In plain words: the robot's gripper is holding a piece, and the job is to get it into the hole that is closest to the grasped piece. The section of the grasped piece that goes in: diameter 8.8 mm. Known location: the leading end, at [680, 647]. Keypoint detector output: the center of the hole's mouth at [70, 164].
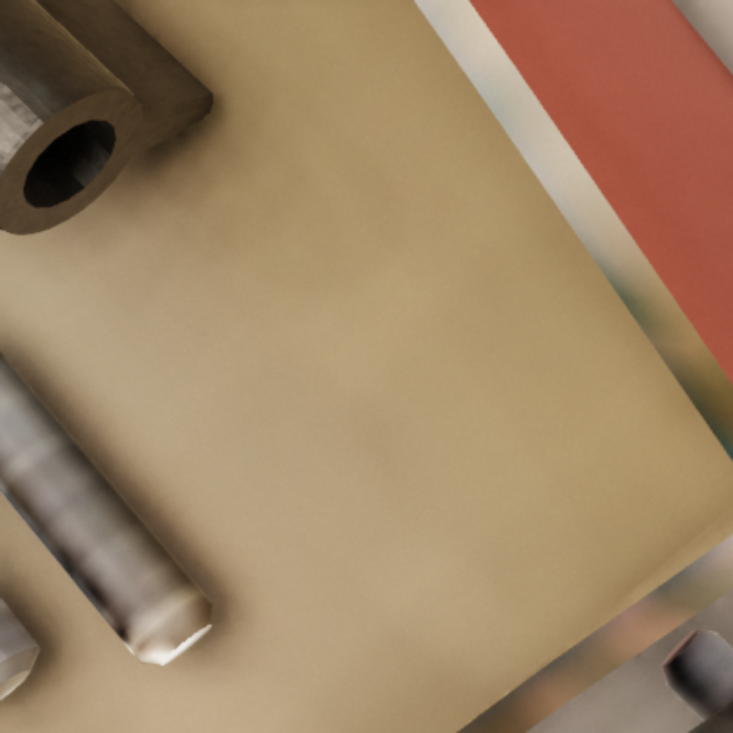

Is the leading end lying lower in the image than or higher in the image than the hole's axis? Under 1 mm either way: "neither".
higher
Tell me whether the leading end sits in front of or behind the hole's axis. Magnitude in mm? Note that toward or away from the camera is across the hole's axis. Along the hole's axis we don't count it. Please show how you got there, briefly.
Leading end at [680, 647], hole at [70, 164]
Gap along the axis ≈ 93.8 mm
Pushed straight in, it lands at [113, 109]
Its miss has a component of 8.8 px toward the viewer
Scale that way ≈ 4.06 px/mm
Offset = 8.8 / 4.06 = 2.2 mm
So: 2.2 mm in front
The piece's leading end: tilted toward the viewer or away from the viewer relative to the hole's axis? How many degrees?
7° toward
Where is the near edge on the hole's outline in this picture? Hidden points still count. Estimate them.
[48, 145]
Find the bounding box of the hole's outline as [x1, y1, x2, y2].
[23, 120, 115, 207]
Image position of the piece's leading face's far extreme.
[675, 644]
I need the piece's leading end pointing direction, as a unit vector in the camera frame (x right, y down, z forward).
[-0.72, -0.70, -0.03]
